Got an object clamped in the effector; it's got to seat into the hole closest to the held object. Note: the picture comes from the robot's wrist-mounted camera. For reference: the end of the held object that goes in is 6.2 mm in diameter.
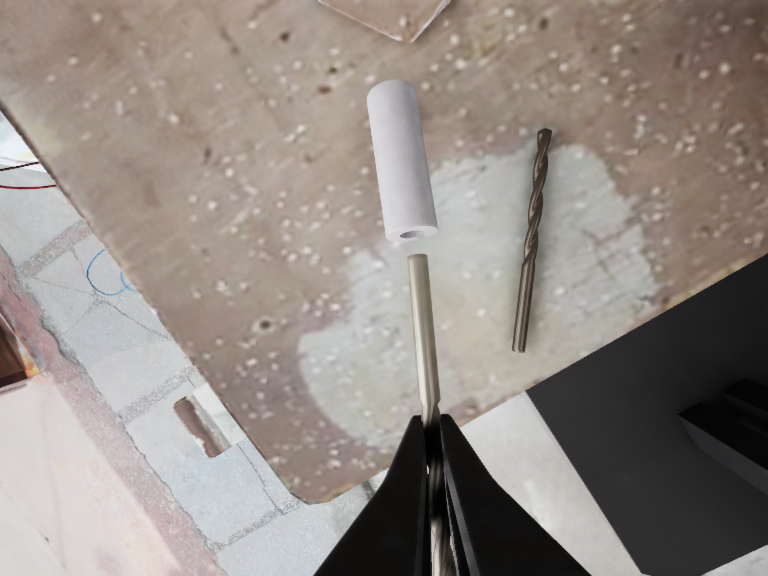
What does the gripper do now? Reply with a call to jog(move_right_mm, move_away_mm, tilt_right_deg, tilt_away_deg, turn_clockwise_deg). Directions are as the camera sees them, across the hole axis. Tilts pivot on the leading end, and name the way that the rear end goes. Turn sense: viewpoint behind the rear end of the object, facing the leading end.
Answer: jog(-0.5, -4.2, 3, 2, 0)
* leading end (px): (417, 256)
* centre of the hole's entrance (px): (412, 234)
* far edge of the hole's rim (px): (412, 237)
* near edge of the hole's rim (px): (411, 230)
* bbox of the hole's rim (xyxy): [399, 230, 424, 238]
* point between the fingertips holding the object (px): (432, 430)
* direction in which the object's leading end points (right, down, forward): [-0.07, -0.98, 0.17]
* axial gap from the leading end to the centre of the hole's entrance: 6 mm
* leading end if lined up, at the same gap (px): (415, 253)
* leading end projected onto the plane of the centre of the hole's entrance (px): (414, 237)
